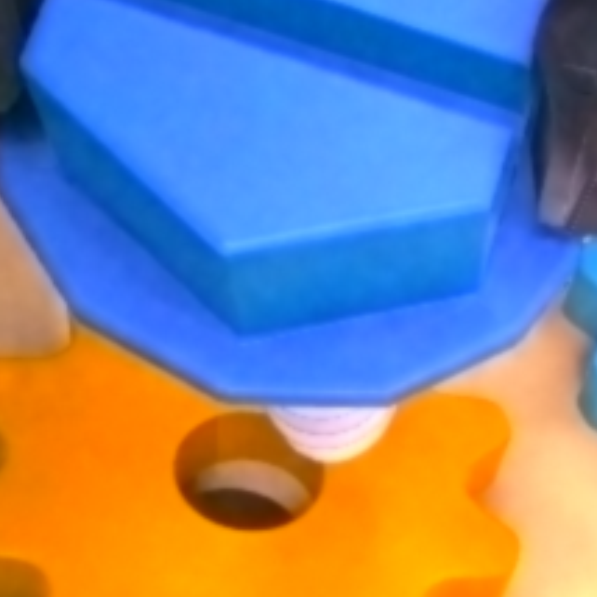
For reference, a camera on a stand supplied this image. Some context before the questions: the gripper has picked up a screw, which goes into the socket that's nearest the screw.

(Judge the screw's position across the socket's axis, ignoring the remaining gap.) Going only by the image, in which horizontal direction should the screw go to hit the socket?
Leftward
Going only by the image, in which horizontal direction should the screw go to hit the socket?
Leftward
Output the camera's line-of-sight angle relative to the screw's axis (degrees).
19°
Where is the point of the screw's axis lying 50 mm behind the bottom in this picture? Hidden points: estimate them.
x=308, y=125
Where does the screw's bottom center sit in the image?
x=333, y=407
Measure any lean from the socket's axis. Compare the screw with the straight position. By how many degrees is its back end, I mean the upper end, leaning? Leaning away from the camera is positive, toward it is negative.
-16°
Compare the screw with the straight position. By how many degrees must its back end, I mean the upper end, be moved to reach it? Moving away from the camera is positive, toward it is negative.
+16°
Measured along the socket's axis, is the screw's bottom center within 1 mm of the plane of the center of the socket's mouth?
no
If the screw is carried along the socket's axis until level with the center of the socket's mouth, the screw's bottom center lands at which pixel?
x=322, y=480
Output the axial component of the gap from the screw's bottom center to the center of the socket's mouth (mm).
13 mm
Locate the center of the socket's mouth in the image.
x=250, y=469
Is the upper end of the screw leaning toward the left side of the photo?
Yes
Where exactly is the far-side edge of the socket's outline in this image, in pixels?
x=257, y=411
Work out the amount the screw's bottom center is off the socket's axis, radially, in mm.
7 mm
